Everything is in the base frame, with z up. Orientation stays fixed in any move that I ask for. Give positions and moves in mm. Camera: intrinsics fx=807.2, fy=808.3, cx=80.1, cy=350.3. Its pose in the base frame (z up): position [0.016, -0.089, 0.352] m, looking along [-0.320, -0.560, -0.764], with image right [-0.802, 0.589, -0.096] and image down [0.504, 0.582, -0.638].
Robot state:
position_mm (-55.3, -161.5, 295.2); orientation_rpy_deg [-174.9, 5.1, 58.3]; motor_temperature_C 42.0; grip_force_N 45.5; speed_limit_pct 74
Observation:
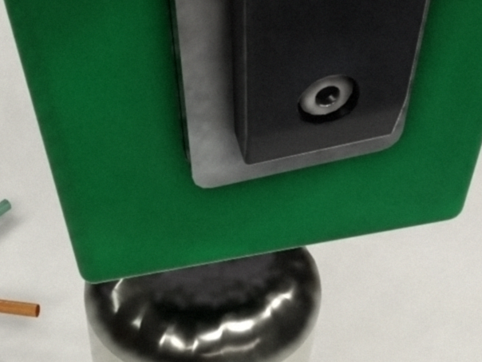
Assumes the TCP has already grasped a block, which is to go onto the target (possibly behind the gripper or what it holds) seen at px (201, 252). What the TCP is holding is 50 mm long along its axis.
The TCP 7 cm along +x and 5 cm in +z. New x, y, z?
(14.7, -161.5, 345.2)
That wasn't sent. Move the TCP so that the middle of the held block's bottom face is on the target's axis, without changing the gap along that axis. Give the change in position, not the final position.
(2.1, -4.0, 0.0)
